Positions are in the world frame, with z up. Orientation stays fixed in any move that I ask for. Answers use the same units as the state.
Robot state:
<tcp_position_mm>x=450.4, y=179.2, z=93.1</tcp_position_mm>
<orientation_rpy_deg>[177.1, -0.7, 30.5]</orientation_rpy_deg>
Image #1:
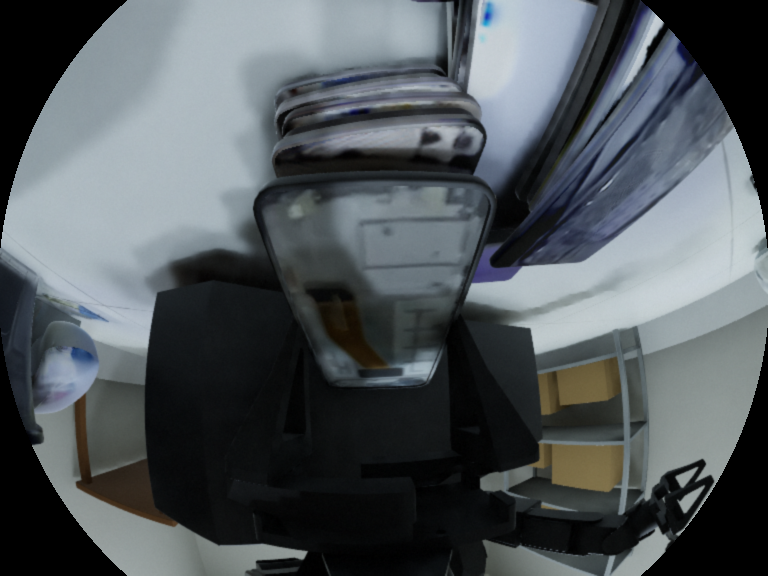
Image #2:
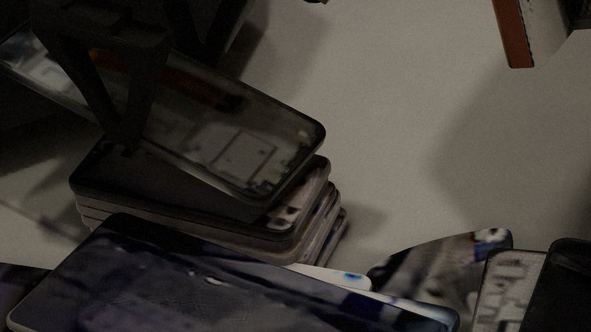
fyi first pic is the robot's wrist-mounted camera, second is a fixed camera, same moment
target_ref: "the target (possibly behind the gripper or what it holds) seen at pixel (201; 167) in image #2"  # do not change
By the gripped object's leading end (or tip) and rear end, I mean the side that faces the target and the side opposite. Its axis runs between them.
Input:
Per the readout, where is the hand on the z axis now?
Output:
93.1 mm
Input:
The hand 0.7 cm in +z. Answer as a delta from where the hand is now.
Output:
x=0.0, y=0.0, z=7.0
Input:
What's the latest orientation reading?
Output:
[177.1, -0.7, 30.5]
